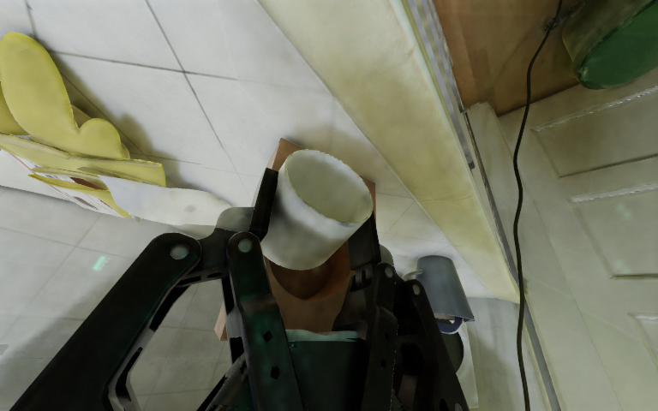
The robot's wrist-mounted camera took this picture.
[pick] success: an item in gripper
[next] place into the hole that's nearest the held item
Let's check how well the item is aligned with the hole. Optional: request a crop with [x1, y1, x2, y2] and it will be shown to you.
[180, 90, 430, 340]
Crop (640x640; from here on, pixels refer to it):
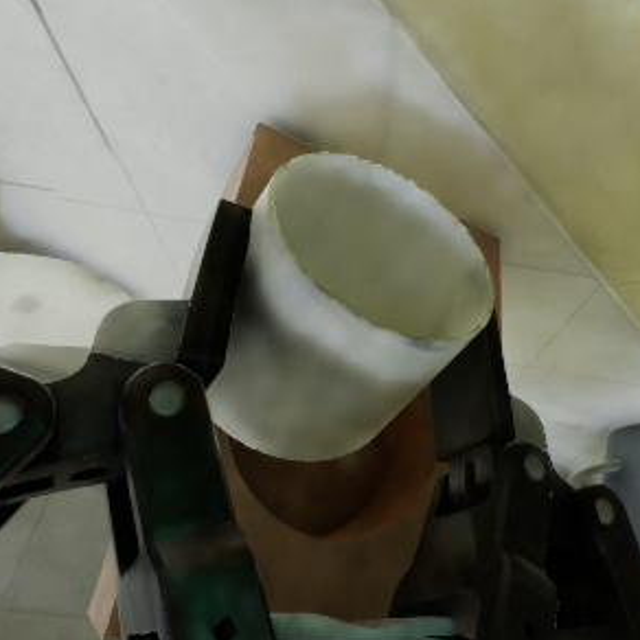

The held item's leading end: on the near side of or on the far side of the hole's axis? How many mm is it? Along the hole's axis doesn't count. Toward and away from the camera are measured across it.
near side, 9.0 mm

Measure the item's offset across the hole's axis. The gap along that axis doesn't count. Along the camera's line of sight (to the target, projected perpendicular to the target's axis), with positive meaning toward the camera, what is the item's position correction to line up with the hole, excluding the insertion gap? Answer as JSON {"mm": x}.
{"mm": -9.0}

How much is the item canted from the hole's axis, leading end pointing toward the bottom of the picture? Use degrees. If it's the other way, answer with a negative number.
10

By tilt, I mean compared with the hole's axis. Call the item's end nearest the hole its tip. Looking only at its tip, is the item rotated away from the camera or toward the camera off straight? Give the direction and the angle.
Toward the camera, 7°

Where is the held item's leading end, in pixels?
(293, 360)

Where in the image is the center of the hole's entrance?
(343, 422)

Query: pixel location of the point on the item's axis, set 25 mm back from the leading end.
(333, 313)

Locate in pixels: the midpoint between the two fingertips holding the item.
(350, 262)

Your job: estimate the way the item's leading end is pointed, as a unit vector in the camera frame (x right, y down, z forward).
[-0.50, 0.55, 0.67]

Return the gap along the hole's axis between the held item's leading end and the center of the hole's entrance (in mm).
6.9 mm

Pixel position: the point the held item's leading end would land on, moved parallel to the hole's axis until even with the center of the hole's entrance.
(284, 367)
